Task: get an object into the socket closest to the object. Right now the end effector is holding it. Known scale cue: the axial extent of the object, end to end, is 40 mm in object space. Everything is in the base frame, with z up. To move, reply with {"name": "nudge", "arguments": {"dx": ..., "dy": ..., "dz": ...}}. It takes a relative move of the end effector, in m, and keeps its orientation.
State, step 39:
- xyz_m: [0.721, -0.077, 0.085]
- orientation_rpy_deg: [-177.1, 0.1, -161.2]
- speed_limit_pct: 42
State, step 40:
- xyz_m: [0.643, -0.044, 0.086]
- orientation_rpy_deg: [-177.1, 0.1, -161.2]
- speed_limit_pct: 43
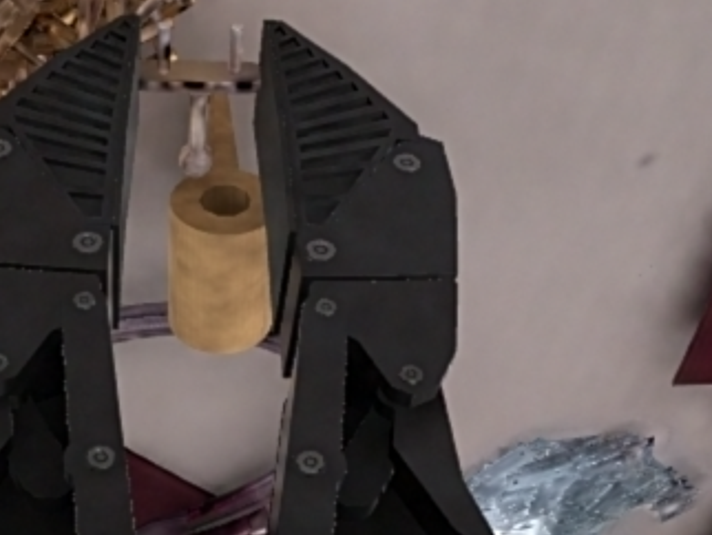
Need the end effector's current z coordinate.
0.086 m
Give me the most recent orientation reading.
[-177.1, 0.1, -161.2]
